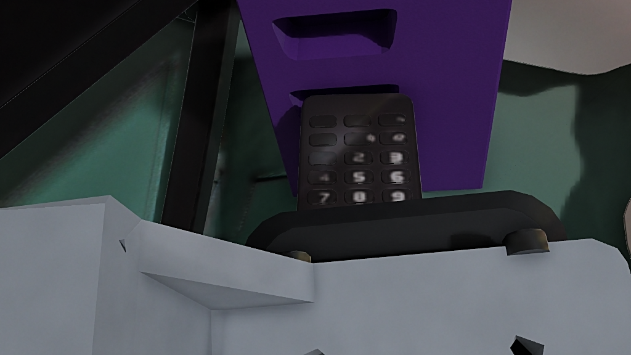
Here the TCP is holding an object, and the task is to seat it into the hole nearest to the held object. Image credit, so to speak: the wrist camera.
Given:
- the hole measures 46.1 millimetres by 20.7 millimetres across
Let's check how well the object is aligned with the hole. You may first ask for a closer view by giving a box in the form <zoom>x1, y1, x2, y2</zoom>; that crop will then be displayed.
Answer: <zoom>220, 0, 490, 270</zoom>
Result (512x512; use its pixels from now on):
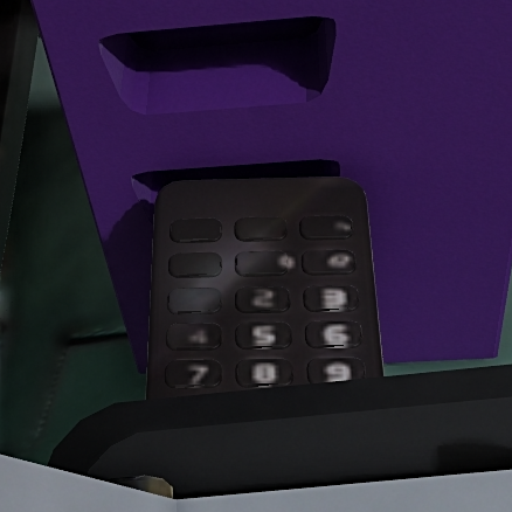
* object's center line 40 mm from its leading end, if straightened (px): (259, 346)
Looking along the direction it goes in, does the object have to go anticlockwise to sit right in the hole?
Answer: Yes
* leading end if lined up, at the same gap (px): (237, 209)
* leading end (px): (259, 202)
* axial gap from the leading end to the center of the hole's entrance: 3 mm
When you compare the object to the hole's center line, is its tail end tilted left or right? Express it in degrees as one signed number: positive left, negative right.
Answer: -1
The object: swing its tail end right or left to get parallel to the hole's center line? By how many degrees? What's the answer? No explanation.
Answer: left, 1°
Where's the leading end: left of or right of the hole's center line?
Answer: right
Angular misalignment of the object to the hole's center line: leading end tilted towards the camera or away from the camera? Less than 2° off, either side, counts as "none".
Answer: towards
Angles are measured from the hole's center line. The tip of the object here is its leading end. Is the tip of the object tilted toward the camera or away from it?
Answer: toward
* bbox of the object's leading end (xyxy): [166, 173, 354, 229]
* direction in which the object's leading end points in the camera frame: [0.02, -0.84, 0.55]
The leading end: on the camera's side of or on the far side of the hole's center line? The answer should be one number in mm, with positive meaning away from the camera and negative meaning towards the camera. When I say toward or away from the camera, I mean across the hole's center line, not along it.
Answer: -2
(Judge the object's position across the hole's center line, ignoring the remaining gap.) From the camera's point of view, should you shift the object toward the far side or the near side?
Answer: The far side
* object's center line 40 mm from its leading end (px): (263, 354)
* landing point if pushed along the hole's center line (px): (259, 191)
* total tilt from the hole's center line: 4°
